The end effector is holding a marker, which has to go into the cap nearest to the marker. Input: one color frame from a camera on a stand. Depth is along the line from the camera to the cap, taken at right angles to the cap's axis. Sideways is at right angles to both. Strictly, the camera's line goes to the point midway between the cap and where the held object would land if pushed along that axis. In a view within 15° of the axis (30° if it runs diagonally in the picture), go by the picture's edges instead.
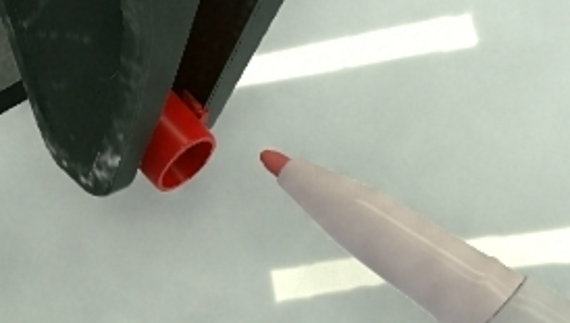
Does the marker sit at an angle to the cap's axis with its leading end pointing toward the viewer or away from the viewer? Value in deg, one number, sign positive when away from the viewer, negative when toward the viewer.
3
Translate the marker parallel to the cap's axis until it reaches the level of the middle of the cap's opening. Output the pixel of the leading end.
(235, 126)
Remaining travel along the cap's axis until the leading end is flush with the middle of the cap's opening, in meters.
0.0054 m
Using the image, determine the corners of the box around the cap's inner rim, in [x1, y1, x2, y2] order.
[161, 140, 212, 188]
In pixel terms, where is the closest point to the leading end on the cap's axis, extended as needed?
(211, 192)
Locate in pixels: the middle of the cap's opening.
(186, 165)
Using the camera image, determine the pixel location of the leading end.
(261, 153)
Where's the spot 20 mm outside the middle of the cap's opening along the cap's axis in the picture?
(285, 274)
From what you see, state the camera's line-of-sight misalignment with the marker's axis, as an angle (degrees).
70 degrees
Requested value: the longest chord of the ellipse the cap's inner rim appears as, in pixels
65 px
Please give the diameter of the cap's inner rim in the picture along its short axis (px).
24 px
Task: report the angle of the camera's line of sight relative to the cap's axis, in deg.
68 degrees
